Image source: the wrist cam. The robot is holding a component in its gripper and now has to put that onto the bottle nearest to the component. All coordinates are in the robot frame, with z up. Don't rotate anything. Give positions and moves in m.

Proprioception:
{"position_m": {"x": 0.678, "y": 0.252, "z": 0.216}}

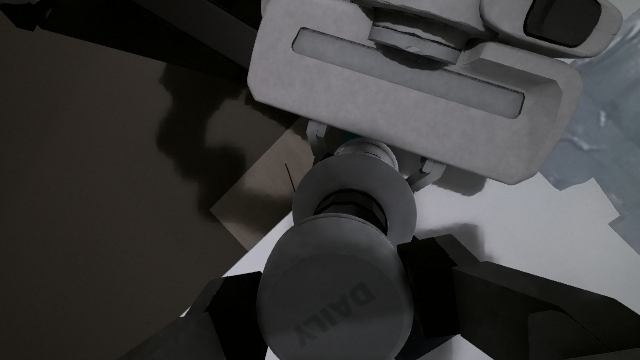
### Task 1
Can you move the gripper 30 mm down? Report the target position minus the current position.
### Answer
{"x": 0.000, "y": 0.000, "z": -0.030}
